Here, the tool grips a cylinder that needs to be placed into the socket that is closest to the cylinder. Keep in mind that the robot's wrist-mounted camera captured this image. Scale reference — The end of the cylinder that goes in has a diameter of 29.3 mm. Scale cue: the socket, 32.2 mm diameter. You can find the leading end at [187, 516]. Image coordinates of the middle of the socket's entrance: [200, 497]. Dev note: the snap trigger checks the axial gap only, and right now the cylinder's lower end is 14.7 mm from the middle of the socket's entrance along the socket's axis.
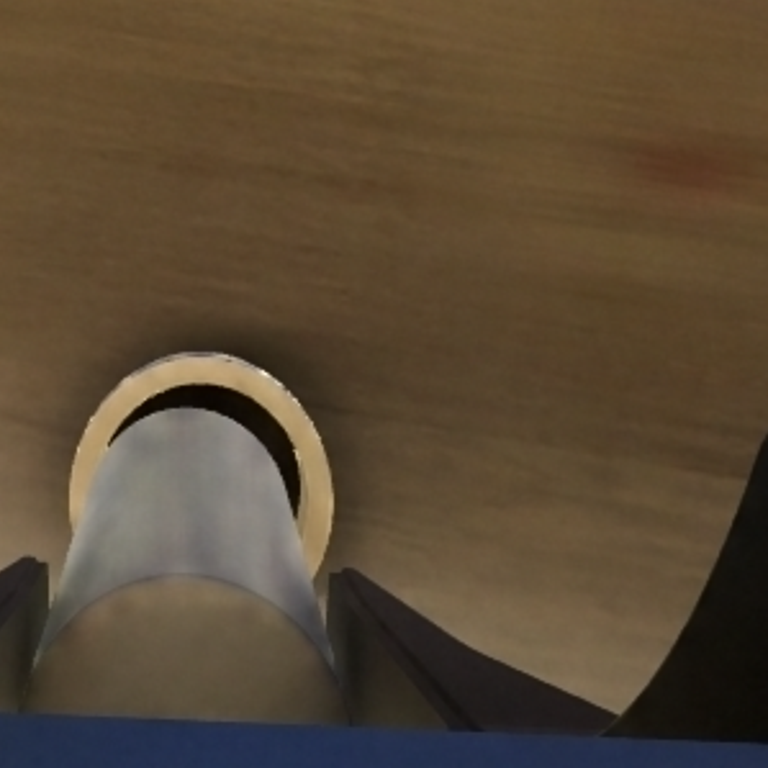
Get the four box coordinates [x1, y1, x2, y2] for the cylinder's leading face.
[85, 406, 289, 629]
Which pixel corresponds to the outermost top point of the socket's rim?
[199, 382]
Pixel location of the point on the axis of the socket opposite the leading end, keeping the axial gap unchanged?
[201, 513]
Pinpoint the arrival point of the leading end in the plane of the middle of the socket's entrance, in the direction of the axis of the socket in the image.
[187, 500]
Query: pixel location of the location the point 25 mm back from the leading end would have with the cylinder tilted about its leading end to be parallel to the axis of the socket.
[187, 547]
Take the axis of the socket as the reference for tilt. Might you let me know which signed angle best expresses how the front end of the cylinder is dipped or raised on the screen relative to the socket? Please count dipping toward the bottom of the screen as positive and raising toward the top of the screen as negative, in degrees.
-4°
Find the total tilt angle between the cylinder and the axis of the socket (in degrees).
4 degrees
